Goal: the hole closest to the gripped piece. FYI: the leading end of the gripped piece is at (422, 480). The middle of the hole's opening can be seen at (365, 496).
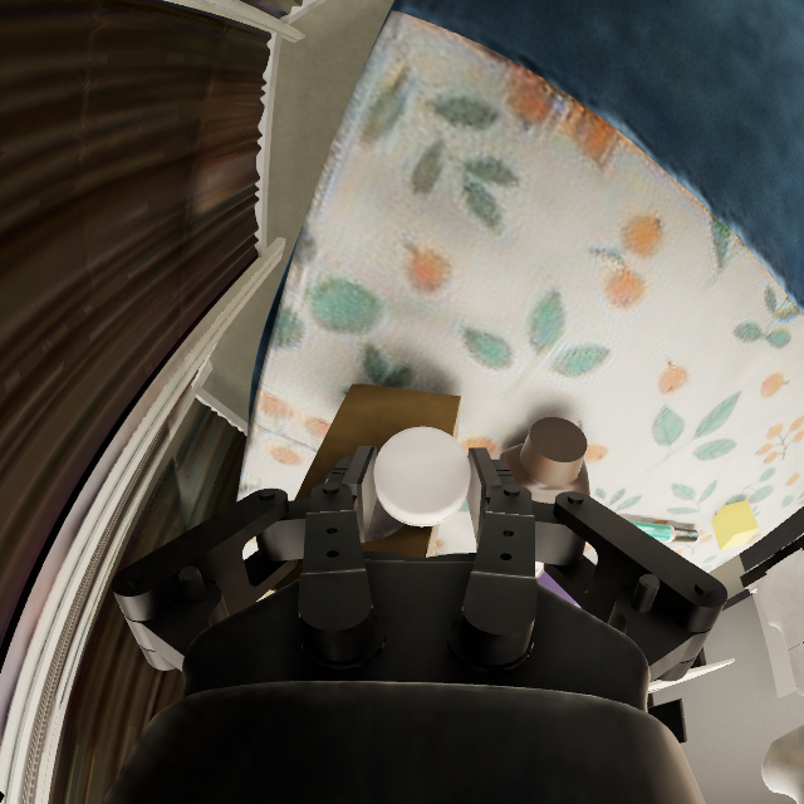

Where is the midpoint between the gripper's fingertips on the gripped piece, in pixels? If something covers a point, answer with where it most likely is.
(422, 475)
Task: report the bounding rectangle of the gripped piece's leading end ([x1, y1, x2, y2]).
[375, 437, 468, 526]
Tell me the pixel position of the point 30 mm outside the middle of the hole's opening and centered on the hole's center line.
(356, 450)
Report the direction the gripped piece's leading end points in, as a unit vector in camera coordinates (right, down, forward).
[0.05, 0.45, 0.89]
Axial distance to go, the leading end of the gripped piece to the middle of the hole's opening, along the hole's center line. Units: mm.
9 mm
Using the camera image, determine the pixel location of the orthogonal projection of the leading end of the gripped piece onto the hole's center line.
(362, 483)
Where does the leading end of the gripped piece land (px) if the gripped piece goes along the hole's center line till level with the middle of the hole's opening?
(422, 493)
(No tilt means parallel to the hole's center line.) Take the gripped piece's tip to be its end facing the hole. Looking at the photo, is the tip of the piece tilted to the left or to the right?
To the right.
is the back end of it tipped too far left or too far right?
left
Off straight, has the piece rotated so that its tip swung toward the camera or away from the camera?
Away from the camera
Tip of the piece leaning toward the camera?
No
